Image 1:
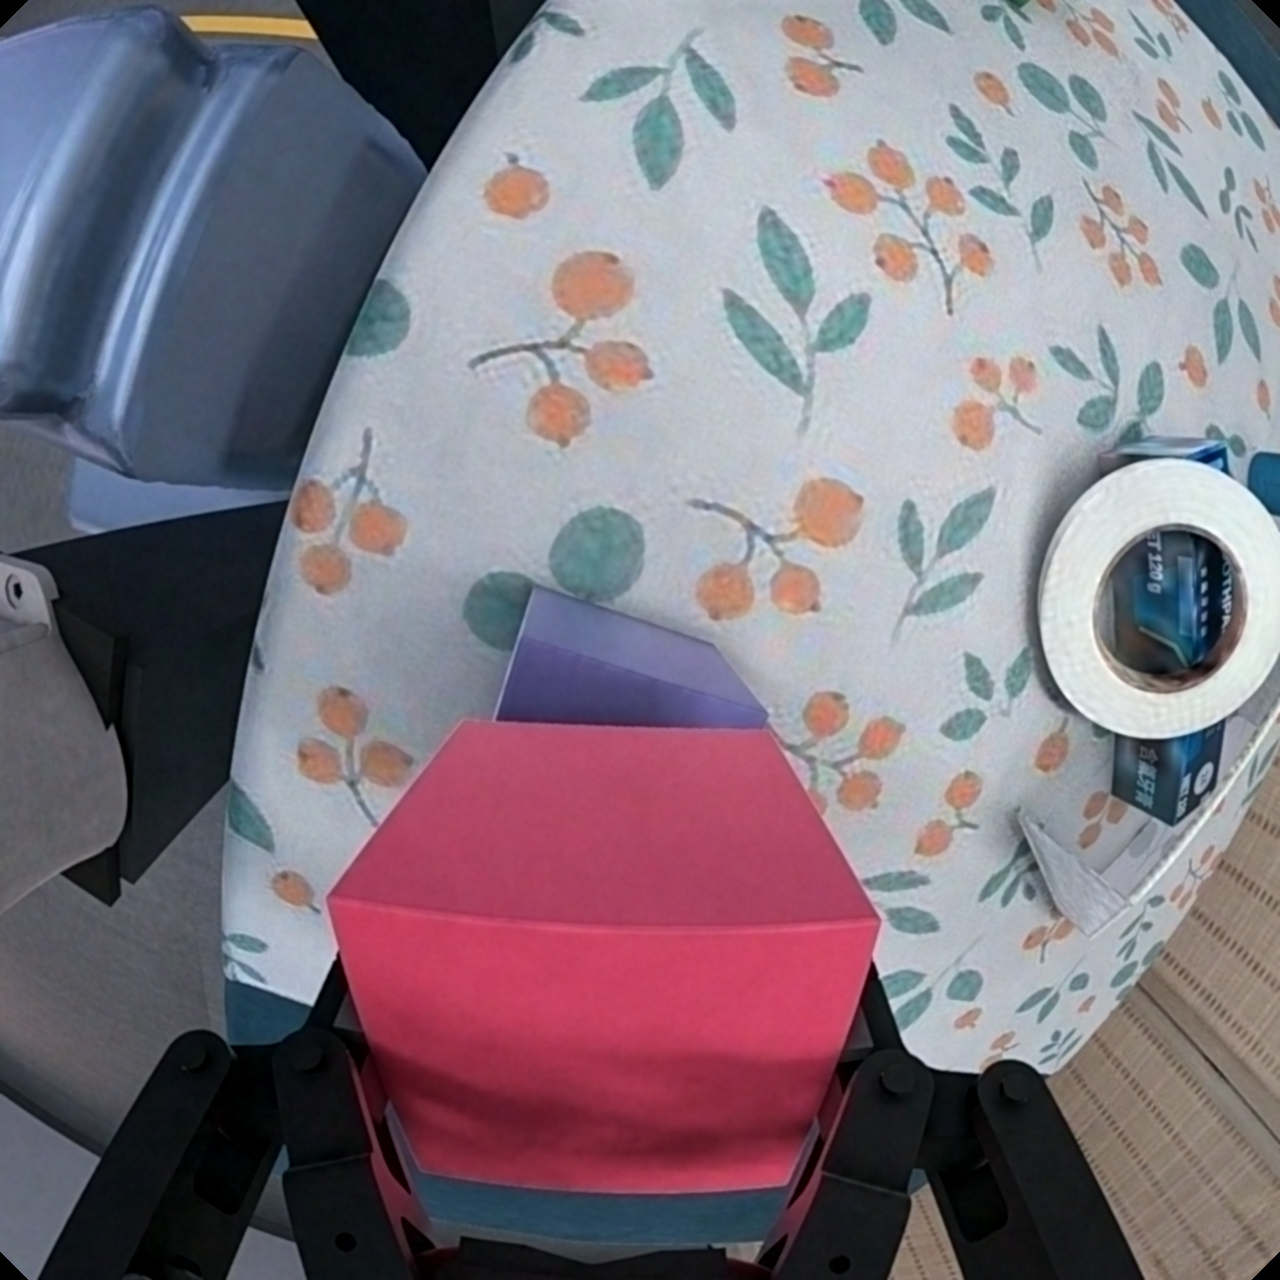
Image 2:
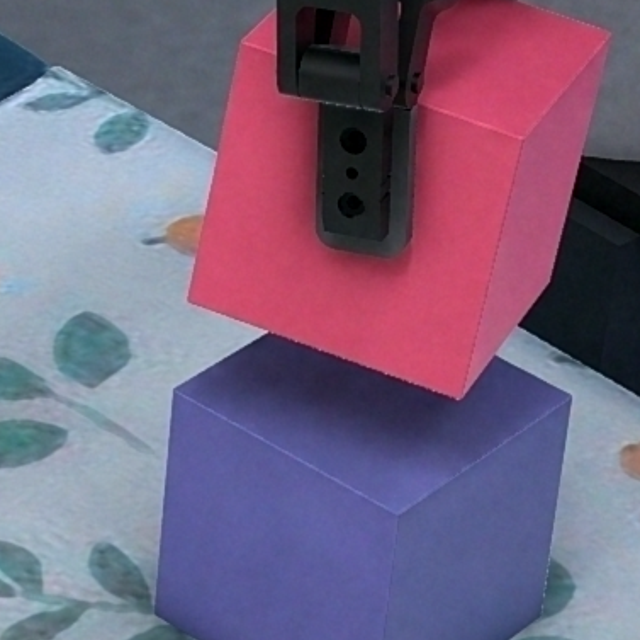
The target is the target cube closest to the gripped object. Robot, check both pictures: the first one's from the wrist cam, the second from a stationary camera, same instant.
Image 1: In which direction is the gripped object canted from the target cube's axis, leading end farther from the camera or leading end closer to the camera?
Farther
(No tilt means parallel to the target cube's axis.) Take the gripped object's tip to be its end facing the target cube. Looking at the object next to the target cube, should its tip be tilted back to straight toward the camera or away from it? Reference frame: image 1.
Its tip should be tilted back toward the camera.
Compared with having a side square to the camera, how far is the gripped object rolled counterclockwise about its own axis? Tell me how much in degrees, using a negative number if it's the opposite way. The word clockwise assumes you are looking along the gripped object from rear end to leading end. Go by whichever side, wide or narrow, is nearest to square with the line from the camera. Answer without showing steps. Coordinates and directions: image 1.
2
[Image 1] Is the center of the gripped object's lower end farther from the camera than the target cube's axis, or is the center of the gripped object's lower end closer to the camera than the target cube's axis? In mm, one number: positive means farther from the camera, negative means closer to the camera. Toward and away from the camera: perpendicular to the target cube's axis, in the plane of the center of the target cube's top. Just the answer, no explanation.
4
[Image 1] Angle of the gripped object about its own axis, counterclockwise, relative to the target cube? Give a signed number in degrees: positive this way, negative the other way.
18
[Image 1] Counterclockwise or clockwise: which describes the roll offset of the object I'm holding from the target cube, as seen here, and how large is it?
Counterclockwise, 18°.
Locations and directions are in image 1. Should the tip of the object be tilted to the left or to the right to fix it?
The tip should be tilted to the left.
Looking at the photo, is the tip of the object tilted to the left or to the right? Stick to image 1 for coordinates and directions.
To the right.
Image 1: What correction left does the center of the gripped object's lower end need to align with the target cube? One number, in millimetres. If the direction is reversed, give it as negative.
-1
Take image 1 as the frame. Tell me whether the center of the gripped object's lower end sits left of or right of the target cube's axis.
Left
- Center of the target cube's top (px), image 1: [607, 791]
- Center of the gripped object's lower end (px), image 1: [612, 860]
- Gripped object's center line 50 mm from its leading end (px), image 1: [604, 1008]
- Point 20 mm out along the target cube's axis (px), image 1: [612, 830]
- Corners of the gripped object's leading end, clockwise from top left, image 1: [461, 718], [771, 728], [739, 965], [483, 956]
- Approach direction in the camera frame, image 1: [-0.11, -0.27, 0.96]
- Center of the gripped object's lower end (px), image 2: [371, 292]
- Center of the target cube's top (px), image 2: [374, 391]
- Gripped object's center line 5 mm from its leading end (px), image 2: [376, 274]
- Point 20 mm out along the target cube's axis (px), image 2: [382, 323]
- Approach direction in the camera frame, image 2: [-0.11, 0.83, 0.54]
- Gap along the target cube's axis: 28 mm
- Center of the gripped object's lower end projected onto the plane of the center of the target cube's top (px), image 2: [360, 385]
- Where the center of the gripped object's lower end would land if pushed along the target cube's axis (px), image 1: [605, 803]
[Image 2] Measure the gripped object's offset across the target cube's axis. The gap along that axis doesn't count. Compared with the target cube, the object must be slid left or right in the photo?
Right
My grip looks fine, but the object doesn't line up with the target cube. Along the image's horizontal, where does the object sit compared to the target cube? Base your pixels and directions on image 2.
To the left of it.
